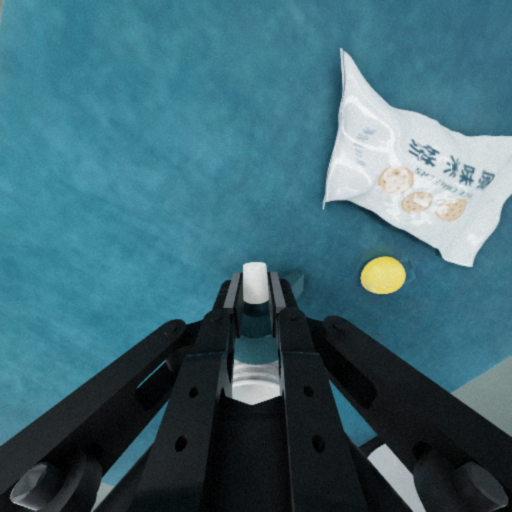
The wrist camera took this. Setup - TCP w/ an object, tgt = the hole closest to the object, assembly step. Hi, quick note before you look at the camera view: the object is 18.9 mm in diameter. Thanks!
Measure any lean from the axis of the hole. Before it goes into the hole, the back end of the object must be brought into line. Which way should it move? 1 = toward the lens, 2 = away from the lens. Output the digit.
1
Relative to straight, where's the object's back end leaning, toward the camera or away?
It's leaning away from the camera.
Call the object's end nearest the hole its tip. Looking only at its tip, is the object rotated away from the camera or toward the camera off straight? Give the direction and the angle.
Toward the camera, 6.3°
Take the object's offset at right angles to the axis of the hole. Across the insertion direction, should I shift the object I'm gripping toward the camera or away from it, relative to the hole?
I should shift it away from the camera.
